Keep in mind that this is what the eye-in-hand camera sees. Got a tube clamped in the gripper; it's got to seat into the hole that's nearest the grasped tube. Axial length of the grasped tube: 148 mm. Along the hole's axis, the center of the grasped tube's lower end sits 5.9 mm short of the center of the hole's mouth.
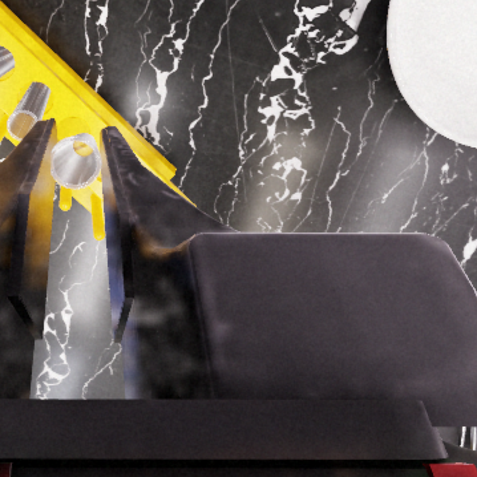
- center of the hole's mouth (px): [72, 133]
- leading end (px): [84, 145]
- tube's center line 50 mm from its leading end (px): [82, 148]
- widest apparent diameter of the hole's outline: 35 px
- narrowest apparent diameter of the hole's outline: 34 px
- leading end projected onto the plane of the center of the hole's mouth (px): [84, 142]
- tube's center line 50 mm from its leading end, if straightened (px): [85, 172]
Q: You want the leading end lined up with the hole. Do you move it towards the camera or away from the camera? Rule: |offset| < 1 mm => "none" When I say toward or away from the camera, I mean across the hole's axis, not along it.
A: towards
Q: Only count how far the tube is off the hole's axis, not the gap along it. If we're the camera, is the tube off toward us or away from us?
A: away from us
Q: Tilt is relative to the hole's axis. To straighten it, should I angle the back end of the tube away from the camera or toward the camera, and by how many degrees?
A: Away from the camera, 14 degrees
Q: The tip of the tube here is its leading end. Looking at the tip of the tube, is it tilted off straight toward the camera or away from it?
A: Away
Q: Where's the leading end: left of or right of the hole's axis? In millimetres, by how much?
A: right, 7.0 mm
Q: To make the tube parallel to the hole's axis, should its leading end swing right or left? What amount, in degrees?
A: left, 2 degrees
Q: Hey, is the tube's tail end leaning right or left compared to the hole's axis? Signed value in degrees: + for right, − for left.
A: -2
